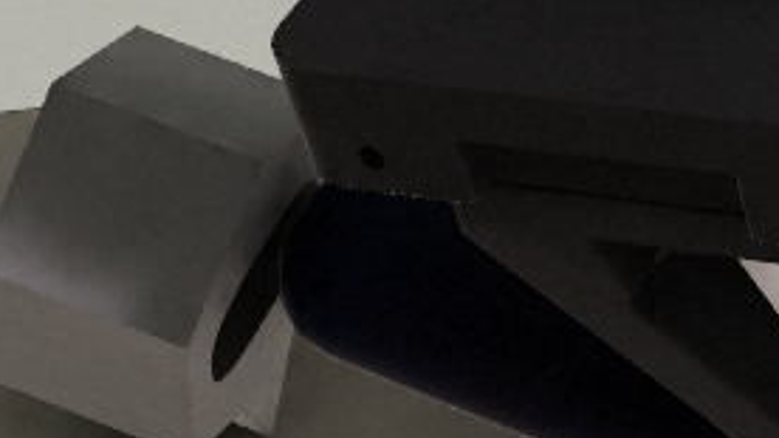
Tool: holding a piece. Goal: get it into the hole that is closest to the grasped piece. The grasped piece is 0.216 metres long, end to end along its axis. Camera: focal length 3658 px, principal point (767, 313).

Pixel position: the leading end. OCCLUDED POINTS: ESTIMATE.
(299, 221)
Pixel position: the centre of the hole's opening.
(266, 279)
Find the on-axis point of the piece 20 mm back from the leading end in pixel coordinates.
(459, 294)
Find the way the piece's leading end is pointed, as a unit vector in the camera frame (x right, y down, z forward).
[-0.90, -0.41, 0.14]
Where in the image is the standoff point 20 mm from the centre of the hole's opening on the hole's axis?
(430, 342)
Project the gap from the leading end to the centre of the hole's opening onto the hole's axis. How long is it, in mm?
1.2 mm
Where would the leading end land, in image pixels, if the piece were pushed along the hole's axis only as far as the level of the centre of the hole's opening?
(289, 217)
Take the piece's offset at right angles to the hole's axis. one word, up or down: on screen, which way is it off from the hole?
up
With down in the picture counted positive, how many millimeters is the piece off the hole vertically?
-7.3 mm
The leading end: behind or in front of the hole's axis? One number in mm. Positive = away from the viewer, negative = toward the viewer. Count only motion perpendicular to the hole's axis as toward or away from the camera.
0.0
